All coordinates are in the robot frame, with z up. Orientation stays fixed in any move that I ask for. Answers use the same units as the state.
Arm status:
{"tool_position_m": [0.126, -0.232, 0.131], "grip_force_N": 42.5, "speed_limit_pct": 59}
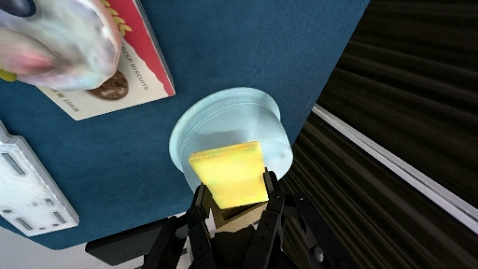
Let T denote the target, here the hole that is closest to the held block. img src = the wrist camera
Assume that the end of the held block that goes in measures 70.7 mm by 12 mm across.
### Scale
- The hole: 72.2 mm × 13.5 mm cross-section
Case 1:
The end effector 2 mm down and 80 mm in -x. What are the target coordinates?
[0.046, -0.232, 0.129]
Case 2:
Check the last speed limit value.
59%
